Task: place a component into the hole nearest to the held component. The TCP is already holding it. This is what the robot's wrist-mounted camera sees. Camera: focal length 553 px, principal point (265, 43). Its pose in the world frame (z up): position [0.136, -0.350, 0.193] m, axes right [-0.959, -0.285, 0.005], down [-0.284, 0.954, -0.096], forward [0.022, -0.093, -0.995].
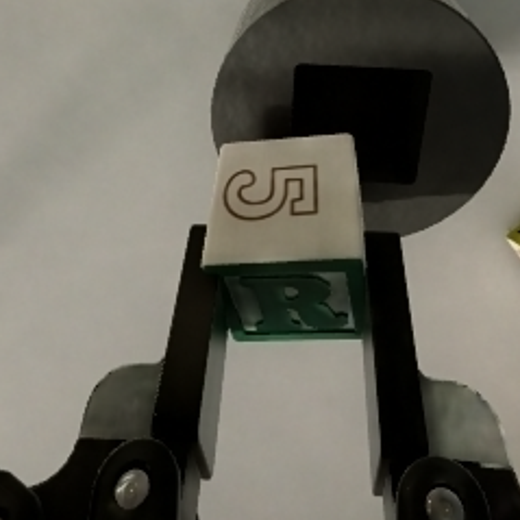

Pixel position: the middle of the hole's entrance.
(357, 126)
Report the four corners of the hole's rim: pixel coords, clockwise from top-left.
(293, 63), (433, 70), (416, 185), (288, 176)
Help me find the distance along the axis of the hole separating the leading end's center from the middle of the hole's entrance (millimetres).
6.9 mm
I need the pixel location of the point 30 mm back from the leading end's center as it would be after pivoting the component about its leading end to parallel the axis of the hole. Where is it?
(290, 274)
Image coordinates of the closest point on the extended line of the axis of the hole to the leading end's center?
(359, 141)
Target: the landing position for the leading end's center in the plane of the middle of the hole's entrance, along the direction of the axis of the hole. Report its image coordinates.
(295, 163)
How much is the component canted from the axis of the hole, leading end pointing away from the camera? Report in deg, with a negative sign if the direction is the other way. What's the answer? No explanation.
-15
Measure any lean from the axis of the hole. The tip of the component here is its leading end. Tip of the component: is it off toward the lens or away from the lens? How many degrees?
Toward the lens, 15°
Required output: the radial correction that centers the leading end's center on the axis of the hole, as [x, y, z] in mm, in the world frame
[-11.2, -13.4, 6.3]
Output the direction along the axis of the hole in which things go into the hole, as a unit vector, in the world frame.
[0.05, -0.46, -0.89]
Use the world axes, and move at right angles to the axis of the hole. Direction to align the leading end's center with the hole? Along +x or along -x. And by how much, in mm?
-x, 11.2 mm
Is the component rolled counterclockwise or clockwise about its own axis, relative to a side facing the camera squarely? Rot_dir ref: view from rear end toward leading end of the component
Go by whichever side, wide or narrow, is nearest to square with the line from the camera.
counterclockwise
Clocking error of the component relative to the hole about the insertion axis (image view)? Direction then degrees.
CCW 11 deg
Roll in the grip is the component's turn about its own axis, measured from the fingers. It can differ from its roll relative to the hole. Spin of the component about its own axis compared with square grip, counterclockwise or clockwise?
counterclockwise
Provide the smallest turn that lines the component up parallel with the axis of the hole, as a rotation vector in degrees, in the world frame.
[15, 4, -1]
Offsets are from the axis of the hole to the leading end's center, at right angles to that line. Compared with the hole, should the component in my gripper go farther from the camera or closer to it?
It should go closer to the camera.
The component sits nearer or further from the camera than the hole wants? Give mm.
Further, 10.2 mm.
